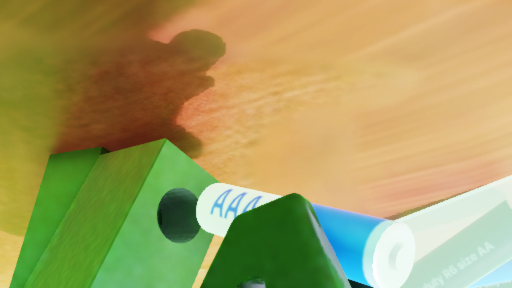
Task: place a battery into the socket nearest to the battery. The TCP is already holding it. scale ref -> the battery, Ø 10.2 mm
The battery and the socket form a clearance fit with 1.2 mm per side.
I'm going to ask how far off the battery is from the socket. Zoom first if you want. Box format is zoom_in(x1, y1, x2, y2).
zoom_in(100, 98, 290, 288)
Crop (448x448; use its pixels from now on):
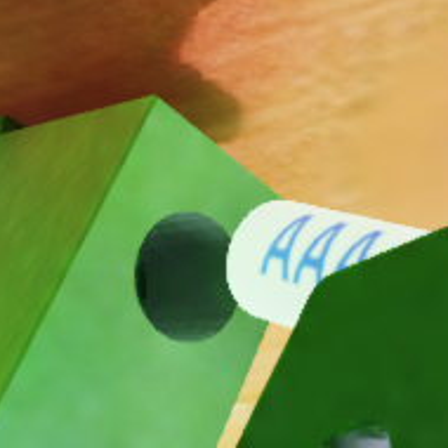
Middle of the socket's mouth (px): x=189, y=276
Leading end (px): x=272, y=258
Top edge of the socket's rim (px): x=184, y=210
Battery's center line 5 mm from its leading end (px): x=308, y=268
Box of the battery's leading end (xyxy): [223, 199, 319, 317]
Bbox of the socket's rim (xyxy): [134, 211, 241, 343]
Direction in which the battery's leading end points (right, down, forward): [-0.65, -0.08, 0.76]
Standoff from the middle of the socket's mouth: 17.8 mm
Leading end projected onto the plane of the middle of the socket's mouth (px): x=153, y=270
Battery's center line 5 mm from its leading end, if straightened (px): x=310, y=254
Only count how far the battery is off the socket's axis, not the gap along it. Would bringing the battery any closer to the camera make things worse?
Yes
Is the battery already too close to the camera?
Yes
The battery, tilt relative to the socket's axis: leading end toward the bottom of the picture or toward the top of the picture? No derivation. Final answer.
Up
